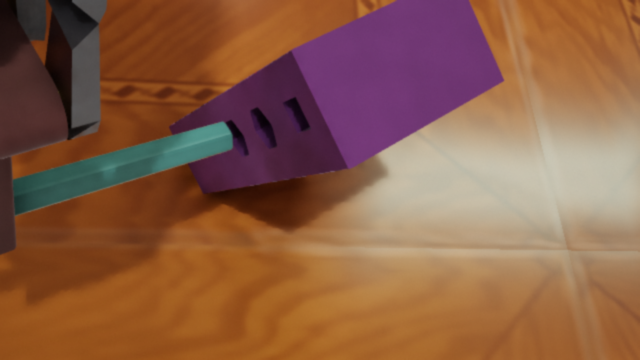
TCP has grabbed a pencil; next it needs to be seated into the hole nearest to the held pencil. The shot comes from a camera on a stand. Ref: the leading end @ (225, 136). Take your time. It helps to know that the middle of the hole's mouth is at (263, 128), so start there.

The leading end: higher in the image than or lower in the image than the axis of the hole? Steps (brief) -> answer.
Leading end at (225, 136), hole at (263, 128)
Gap along the axis ≈ 10.8 mm
Pushed straight in, it lands at (258, 119)
Its miss has a component of 10.0 px toward the top of the picture
Scale that way ≈ 3.62 px/mm
Offset = 10.0 / 3.62 = 2.8 mm
Answer: higher
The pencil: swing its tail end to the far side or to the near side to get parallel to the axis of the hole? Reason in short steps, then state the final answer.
If it were straight, the pencil would be seen about 72° from end-on
It's seen about 61° from end-on
Its tail end leans 72 - 61 = 11° to the near side, so its leading end points to the far side
Answer: far side
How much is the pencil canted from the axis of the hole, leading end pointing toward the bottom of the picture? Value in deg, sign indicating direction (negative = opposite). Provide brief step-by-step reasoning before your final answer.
Leading end at (225, 136)
50 mm back along its center line: (41, 189)
If it were straight, that would be at (50, 224)
The difference has a component of 33.7 px toward the top of the picture
At about 4.27 px/mm, that's 33.7 / 4.27 = 7.9 mm
Its tail end leans asin(7.9 / 50) = 9° that way, so its leading end points toward the bottom of the picture
Answer: 9
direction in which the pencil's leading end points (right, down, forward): [0.77, -0.28, 0.57]
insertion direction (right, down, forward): [0.80, -0.45, 0.39]
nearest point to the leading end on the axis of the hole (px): (230, 145)
